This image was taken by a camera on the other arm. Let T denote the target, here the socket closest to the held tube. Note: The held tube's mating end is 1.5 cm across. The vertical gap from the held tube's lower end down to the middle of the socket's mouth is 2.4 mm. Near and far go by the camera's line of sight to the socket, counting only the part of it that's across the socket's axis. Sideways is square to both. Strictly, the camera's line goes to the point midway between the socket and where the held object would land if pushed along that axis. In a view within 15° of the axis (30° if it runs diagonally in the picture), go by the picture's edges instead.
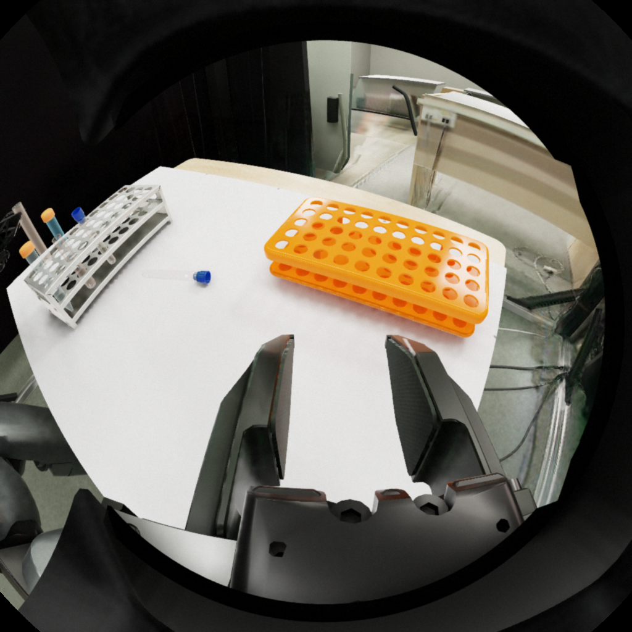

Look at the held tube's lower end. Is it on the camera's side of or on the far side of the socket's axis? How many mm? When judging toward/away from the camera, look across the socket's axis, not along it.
Can't tell exactly from this view: somewhere between 17.0 mm to the camera's side and 1.0 mm to the far side. I'd look again from closer, or from another side.

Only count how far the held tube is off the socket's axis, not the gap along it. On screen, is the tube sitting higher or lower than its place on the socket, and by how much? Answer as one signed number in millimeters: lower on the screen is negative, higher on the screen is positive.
+3.8 mm

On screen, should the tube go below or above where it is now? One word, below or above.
below

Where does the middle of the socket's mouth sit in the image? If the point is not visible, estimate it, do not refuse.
(48, 264)

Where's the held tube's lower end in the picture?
(49, 262)

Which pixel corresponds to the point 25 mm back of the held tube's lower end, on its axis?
(41, 248)

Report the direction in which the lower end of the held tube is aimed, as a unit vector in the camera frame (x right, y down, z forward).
[0.02, 0.63, 0.78]

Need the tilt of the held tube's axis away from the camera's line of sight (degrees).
69.9

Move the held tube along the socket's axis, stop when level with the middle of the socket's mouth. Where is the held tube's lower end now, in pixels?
(50, 263)
